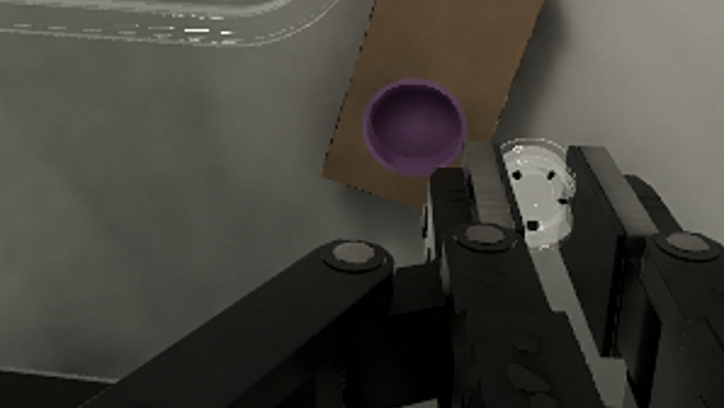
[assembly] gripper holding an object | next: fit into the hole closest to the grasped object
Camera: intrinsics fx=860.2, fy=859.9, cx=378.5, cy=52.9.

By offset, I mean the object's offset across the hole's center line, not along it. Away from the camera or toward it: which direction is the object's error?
Away from the camera.
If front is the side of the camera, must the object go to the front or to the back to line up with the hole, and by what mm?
To the front, 1.6 mm.
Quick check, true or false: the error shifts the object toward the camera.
False
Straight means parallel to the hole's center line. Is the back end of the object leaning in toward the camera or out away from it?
toward
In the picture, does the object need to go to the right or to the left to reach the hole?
It needs to go to the left.
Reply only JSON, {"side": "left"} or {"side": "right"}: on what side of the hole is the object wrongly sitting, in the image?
{"side": "right"}
